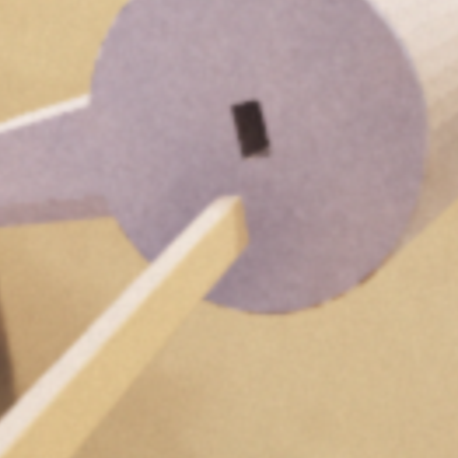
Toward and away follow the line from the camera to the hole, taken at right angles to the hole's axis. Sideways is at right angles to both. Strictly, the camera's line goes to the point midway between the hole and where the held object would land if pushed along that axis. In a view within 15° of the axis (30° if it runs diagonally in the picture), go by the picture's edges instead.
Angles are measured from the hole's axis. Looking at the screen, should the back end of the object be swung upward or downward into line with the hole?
upward
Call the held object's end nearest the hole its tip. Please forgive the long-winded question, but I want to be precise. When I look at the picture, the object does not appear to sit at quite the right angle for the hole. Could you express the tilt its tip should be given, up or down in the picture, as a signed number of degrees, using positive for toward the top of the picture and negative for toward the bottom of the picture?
-6.4°
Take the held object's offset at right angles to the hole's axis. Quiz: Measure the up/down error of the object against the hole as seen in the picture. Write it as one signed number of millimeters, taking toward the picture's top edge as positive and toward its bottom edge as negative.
-8 mm
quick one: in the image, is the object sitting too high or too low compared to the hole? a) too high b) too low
b
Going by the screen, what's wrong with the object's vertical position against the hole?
It's low
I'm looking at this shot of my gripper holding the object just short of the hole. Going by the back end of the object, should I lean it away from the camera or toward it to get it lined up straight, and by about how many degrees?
Away from the camera, 6.9°
